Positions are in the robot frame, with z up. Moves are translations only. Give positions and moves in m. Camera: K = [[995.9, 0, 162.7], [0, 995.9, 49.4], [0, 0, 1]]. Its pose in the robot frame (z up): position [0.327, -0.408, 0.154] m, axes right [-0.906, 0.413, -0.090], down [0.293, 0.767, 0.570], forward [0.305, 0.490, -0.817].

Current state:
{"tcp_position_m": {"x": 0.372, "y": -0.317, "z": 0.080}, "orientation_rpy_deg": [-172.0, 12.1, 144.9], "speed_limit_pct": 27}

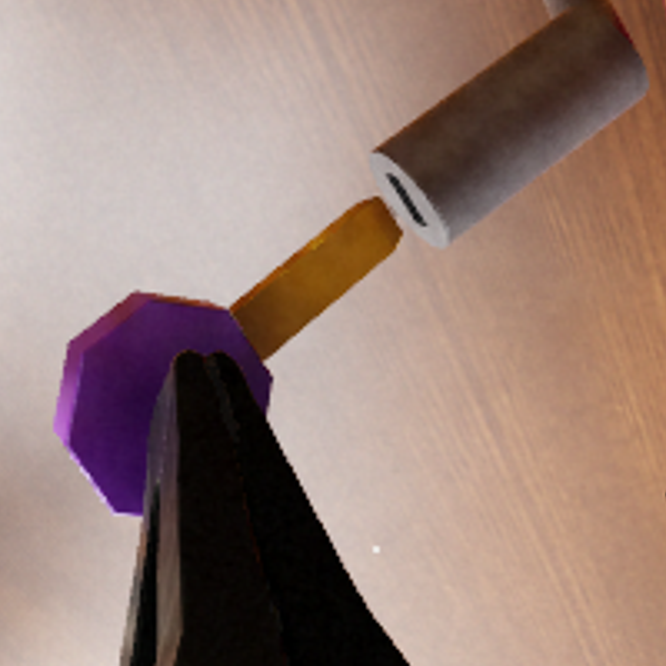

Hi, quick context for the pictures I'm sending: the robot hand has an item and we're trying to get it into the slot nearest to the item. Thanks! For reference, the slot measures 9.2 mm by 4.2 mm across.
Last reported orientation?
[-172.0, 12.1, 144.9]
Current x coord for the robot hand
0.372 m
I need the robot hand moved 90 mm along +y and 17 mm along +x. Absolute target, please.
{"x": 0.389, "y": -0.227, "z": 0.080}
